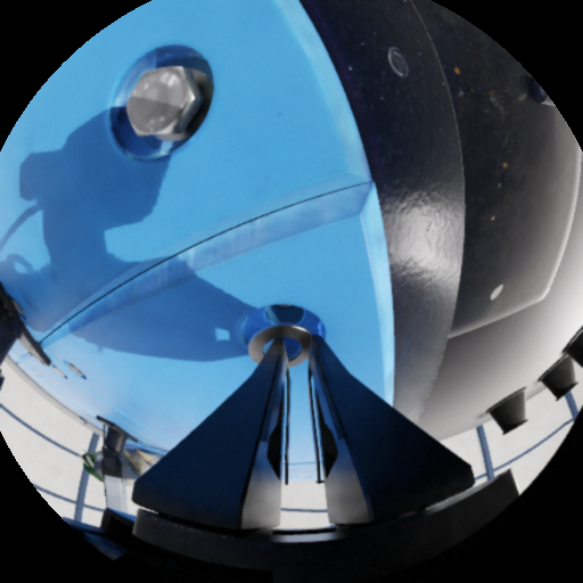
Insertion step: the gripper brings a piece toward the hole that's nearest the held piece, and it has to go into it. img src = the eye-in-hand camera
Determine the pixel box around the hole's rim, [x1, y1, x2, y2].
[241, 304, 325, 359]

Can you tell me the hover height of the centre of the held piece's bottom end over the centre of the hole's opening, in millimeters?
6.5 mm

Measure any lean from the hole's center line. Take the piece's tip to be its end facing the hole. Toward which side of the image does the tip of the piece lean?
Left

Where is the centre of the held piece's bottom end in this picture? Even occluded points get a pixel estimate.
(281, 346)

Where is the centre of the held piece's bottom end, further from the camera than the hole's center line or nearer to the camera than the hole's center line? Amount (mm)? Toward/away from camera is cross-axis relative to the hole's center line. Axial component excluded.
nearer, 0.4 mm

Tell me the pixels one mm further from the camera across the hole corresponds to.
1.3

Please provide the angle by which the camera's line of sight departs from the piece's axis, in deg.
49°

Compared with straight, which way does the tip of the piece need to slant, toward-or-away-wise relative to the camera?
Toward the camera

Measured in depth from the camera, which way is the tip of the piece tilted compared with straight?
Away from the camera

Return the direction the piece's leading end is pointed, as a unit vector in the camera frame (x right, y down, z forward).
[-0.15, -0.57, 0.81]

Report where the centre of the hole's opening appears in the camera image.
(283, 336)
